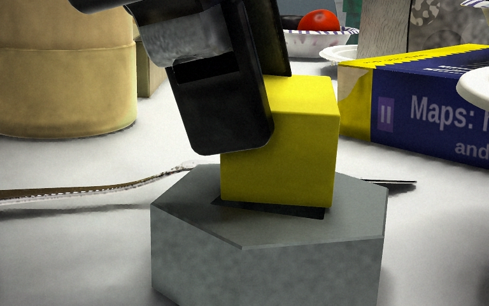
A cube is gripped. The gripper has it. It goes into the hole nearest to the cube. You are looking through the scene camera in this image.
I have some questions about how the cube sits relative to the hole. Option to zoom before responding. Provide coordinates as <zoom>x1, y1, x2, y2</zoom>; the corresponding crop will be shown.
<zoom>140, 30, 380, 270</zoom>
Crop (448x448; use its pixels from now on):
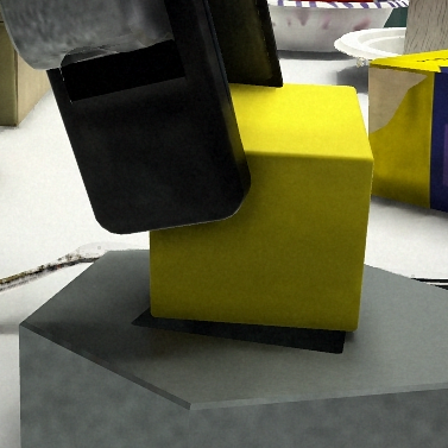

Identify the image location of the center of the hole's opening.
[253, 306]

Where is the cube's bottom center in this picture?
[258, 278]

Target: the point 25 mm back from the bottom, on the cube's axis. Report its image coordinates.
[264, 137]

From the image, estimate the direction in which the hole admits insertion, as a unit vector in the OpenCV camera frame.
[-0.03, 0.96, 0.29]

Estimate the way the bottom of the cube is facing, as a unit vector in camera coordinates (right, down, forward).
[0.00, 0.88, 0.48]

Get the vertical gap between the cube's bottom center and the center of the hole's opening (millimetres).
3.7 mm

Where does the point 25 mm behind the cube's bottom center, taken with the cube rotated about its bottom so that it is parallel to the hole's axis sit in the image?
[267, 126]

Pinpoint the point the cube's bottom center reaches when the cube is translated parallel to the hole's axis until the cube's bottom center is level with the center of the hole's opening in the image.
[257, 300]

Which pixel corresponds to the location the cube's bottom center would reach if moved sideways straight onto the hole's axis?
[255, 284]

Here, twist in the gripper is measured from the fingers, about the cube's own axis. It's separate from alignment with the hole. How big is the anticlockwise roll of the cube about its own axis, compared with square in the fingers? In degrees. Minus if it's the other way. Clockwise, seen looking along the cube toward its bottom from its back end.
+8

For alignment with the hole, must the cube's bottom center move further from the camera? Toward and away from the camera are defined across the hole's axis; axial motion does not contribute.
no

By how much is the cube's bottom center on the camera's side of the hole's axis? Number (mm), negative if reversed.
-2.9

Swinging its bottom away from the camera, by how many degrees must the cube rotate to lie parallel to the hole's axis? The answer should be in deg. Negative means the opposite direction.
-12

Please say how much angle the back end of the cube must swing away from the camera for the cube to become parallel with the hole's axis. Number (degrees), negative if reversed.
+12

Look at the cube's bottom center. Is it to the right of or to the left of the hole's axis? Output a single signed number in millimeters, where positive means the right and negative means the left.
+0.6

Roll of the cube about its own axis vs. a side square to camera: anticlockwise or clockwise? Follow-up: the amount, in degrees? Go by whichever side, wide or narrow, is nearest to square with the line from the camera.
clockwise, 3°

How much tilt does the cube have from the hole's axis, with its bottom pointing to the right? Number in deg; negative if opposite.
+1

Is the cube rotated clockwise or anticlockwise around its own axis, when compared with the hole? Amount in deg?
anticlockwise, 9°

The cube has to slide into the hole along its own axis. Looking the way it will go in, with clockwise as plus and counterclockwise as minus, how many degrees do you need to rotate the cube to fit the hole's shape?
+9°
